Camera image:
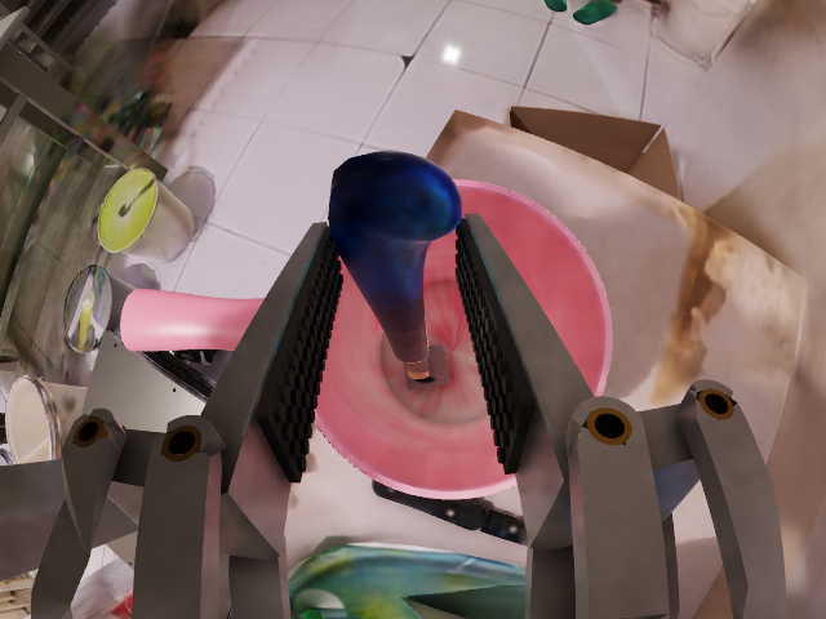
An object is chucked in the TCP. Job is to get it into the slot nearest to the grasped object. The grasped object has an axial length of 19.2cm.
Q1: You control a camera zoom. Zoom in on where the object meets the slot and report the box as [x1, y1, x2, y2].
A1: [350, 300, 480, 430]
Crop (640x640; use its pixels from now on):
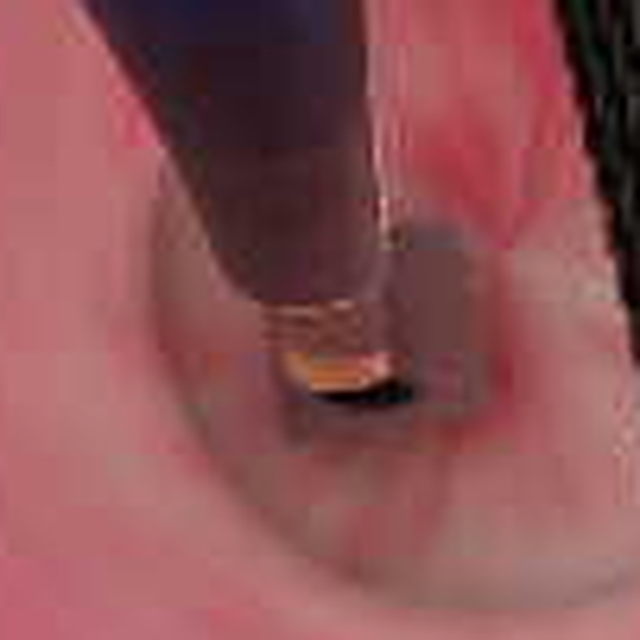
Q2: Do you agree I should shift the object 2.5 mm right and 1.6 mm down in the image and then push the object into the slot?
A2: Not yet. Swing the object's rear end 15° down in the image, pivoting on its leading end. Then make that move, and slide it straight in.
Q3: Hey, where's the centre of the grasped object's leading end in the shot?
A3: x=342, y=384
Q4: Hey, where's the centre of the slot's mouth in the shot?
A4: x=367, y=395
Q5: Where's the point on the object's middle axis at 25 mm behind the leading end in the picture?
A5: x=330, y=331
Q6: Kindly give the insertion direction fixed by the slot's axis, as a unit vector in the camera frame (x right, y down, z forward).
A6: [0.10, 0.17, 0.98]
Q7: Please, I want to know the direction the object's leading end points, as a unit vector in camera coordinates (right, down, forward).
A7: [0.08, 0.42, 0.90]
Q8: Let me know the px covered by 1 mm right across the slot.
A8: 7.1
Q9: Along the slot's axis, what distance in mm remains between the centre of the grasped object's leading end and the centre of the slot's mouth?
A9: Unclear when looking along the axis: probably 4 to 33 mm. A look from the side would settle it.
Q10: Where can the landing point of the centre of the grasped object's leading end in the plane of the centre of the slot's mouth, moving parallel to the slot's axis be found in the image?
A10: x=348, y=384
